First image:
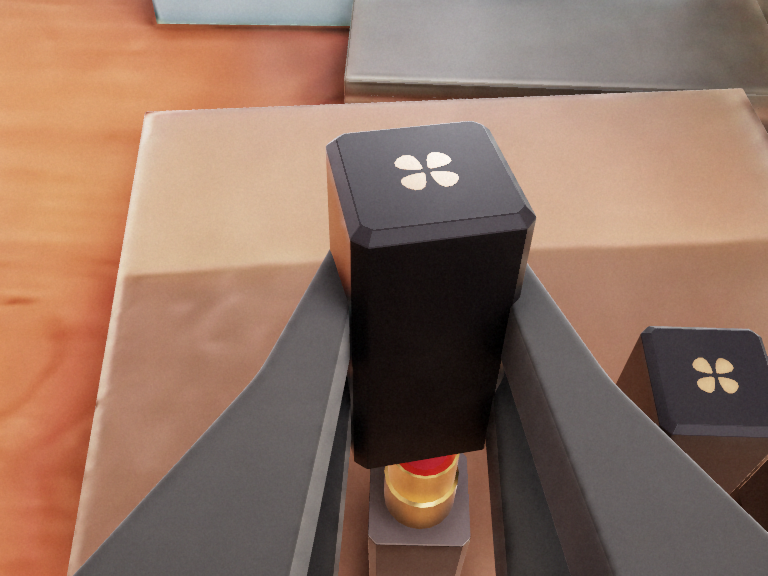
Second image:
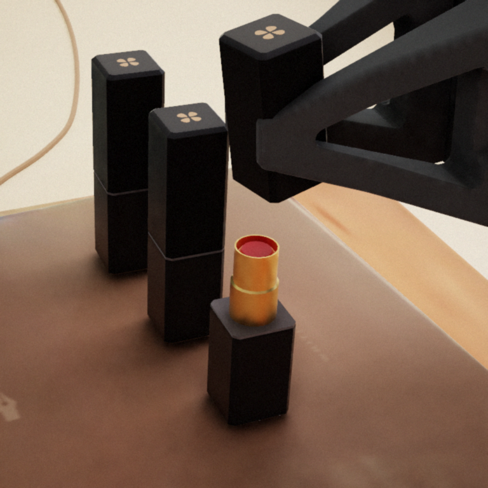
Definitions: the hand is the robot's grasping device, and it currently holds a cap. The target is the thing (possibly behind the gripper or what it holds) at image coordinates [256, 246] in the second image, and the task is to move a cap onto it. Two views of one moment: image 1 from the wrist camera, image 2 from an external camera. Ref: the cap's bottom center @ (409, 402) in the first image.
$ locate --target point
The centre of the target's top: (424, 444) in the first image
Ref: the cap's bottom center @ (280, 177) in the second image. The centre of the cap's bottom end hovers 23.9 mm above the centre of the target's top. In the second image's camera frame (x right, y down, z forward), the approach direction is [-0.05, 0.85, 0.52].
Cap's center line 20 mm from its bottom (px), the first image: (416, 313)
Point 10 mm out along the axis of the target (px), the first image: (427, 419)
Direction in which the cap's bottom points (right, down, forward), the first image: [-0.02, 0.71, 0.71]
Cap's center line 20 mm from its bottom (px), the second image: (275, 113)
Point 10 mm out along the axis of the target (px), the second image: (258, 216)
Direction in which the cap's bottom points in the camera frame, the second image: [0.08, 0.83, 0.56]
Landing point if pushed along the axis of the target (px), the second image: (275, 249)
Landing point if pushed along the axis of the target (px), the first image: (405, 466)
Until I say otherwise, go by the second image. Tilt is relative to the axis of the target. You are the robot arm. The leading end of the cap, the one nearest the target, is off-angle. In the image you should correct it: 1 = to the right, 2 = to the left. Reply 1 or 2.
2
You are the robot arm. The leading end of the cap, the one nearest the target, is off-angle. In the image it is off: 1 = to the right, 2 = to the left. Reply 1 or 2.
1
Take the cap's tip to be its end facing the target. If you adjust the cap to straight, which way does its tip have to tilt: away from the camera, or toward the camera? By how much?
Toward the camera, 3 degrees
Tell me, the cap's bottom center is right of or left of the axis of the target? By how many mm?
5.5 mm right
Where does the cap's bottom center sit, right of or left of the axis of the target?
Right
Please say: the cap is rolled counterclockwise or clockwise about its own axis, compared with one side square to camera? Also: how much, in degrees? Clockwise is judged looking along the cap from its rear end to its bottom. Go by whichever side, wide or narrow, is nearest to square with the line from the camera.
36° counterclockwise
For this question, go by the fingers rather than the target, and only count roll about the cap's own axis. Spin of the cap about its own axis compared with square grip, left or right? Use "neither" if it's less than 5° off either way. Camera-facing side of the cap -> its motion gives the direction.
Right
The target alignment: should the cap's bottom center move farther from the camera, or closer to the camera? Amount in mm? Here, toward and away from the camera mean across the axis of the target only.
1.2 mm farther
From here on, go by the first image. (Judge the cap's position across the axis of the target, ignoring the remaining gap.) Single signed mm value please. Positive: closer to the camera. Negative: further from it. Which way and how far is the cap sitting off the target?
4.7
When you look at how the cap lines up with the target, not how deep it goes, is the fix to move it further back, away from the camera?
Yes
